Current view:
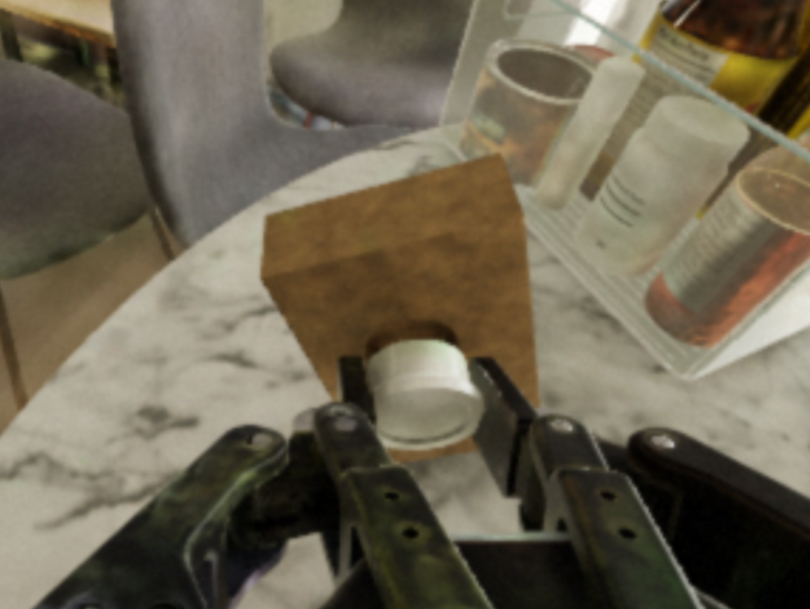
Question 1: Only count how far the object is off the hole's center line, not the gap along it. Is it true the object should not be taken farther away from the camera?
No

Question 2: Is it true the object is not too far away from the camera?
Yes

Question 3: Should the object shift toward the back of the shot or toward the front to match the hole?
Toward the back
